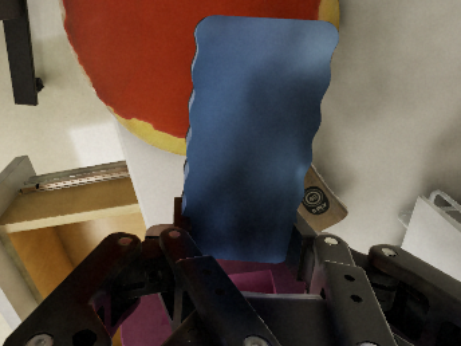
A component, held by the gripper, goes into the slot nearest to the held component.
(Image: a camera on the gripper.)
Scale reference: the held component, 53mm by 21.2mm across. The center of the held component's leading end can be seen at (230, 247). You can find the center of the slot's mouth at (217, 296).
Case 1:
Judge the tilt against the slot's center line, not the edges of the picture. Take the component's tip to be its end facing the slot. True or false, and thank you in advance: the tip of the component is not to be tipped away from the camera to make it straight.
False
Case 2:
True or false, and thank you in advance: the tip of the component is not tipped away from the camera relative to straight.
True
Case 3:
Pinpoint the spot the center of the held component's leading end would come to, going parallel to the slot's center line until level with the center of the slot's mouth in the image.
(235, 268)
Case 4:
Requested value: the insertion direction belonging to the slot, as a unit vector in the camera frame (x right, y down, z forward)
[0.24, 0.87, 0.44]
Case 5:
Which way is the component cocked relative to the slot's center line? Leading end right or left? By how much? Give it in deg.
left, 17 degrees
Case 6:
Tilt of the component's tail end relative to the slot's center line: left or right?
right
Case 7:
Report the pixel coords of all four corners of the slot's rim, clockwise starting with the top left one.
(164, 282), (270, 269), (282, 313), (160, 325)
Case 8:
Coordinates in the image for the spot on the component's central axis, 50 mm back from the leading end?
(243, 155)
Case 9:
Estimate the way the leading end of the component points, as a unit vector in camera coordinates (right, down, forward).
[-0.05, 0.93, 0.36]
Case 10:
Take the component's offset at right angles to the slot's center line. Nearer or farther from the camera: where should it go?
nearer
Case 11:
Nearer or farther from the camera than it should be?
farther
